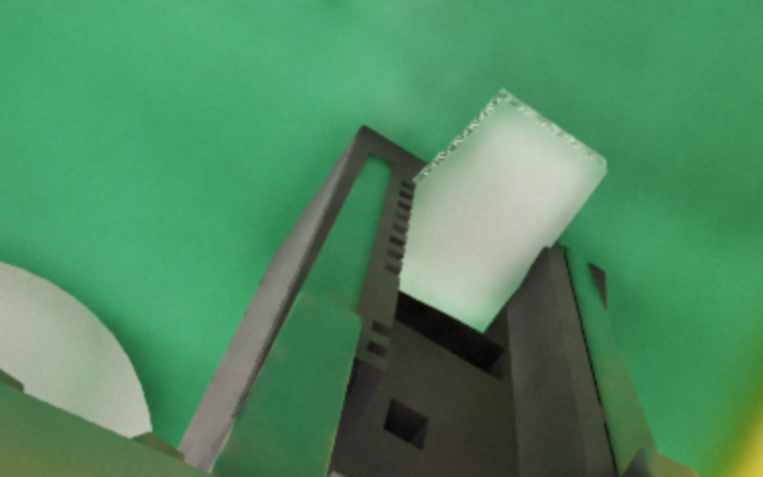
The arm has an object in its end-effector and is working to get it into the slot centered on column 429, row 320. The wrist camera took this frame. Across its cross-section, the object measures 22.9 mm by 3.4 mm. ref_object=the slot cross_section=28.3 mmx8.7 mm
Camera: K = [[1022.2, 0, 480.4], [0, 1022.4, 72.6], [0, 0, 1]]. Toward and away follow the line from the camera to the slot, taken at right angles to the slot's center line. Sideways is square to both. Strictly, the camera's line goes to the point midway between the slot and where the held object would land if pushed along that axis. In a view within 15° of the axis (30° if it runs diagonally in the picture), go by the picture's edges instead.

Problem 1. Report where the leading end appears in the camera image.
(416, 292)

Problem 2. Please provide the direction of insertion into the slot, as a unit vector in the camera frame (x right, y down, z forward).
[-0.54, 0.76, 0.37]

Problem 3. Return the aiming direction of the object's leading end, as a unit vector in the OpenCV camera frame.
[-0.57, 0.71, 0.42]

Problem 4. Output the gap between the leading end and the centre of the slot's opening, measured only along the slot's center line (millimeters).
9.5 mm

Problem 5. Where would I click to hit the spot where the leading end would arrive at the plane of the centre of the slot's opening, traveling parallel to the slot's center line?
(383, 335)

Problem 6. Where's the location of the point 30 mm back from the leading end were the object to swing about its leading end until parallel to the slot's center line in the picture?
(532, 140)

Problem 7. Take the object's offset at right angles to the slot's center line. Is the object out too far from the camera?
No

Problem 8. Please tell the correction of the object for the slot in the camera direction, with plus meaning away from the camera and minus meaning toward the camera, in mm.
+10.4 mm

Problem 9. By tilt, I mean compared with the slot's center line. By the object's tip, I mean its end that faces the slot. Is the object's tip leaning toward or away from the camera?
It's leaning away from the camera.

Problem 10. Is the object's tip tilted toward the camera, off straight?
No.

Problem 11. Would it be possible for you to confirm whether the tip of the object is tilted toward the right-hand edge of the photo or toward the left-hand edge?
It is tilted toward the left-hand edge.

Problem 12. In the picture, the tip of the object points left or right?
left

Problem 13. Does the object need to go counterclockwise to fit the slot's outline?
No

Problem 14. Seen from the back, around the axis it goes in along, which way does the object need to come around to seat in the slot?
Clockwise

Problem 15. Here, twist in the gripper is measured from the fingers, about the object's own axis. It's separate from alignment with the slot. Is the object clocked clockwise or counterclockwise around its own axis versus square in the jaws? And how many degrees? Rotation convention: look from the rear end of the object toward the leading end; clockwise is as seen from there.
Counterclockwise, 7°
